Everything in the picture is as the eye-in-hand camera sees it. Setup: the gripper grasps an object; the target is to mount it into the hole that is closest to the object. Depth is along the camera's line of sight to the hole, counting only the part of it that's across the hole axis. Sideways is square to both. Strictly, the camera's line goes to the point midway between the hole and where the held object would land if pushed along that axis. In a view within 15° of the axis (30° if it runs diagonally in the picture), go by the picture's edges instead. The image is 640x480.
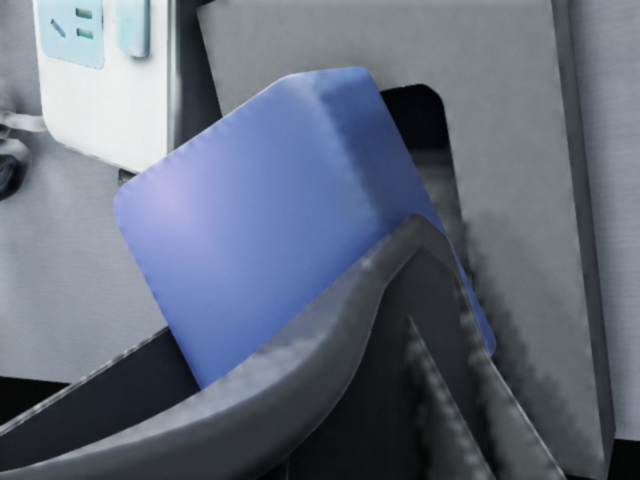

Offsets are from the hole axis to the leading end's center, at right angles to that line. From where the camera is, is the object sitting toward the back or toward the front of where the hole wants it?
front

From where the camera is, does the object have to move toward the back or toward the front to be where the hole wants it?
back

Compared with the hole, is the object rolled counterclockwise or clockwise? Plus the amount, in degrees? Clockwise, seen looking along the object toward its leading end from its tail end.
16 deg counterclockwise

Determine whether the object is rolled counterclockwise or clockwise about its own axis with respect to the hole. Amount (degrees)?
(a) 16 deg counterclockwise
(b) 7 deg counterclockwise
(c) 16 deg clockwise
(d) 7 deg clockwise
a

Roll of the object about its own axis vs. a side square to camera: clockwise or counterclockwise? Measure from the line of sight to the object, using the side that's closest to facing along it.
Clockwise

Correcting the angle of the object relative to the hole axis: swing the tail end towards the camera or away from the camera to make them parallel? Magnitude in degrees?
5 deg away
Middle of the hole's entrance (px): (364, 230)
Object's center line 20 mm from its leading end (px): (300, 272)
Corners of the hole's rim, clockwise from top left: (256, 119), (439, 77), (484, 353), (309, 342)
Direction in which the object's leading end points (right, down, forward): [0.45, -0.28, 0.85]
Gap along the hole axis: 23.3 mm
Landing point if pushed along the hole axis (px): (378, 221)
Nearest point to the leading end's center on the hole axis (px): (322, 255)
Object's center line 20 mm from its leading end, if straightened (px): (293, 274)
